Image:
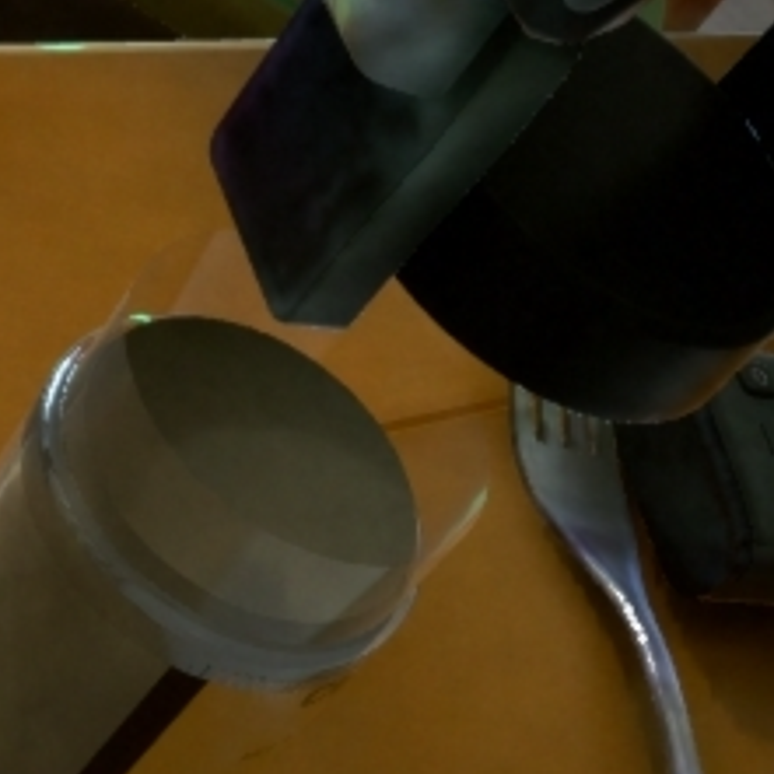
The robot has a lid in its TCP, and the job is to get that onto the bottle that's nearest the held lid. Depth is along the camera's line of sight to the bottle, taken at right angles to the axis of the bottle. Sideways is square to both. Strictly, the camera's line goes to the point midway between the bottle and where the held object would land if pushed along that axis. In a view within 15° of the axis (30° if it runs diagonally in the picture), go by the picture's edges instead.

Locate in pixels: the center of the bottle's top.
(257, 464)

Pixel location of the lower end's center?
(541, 229)

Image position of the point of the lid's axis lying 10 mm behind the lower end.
(602, 159)

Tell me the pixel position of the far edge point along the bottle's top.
(334, 374)

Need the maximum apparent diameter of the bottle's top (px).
377 px

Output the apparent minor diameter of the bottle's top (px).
252 px

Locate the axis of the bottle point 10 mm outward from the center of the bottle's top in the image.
(305, 404)

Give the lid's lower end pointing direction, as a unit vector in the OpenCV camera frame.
[-0.54, 0.50, 0.68]

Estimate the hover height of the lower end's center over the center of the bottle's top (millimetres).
32.0 mm

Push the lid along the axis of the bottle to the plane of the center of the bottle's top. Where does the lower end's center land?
(372, 427)

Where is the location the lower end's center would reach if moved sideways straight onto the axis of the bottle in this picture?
(424, 256)

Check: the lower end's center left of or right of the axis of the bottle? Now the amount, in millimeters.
Right, 6.6 mm

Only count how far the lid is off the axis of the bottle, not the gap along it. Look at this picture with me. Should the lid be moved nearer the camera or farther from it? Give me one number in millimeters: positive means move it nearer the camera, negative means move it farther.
+15.9 mm

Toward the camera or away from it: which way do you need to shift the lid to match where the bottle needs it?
Toward

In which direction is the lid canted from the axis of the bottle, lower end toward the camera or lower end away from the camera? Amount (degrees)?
Away, 0.3°

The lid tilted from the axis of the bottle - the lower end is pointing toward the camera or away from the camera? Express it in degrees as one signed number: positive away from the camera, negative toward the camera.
0.3
